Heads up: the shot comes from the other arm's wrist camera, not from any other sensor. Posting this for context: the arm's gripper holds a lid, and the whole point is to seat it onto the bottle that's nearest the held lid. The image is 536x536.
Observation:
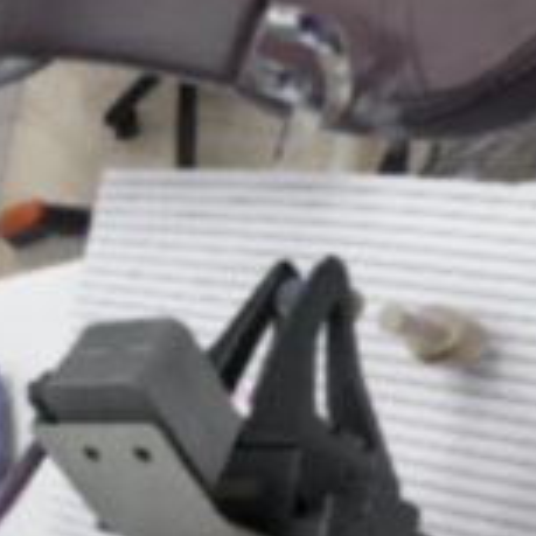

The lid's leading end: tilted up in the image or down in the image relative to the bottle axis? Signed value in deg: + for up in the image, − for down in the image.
5
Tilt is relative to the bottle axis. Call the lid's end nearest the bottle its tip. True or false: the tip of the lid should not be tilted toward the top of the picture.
True
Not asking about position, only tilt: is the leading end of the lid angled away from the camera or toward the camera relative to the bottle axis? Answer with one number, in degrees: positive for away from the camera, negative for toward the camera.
3
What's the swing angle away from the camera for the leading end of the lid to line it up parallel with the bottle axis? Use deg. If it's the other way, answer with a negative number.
-3
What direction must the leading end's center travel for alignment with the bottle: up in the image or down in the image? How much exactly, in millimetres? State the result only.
Up, 0.3 mm
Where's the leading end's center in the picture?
[347, 306]
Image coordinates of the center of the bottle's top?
[389, 319]
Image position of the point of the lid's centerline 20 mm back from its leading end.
[319, 302]
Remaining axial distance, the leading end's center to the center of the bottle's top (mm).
Hard to tell from this far: roughly 20 to 60 mm. A closer look would settle it.
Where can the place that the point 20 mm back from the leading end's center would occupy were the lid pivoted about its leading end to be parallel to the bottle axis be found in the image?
[318, 297]
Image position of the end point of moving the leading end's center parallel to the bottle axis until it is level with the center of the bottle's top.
[389, 319]
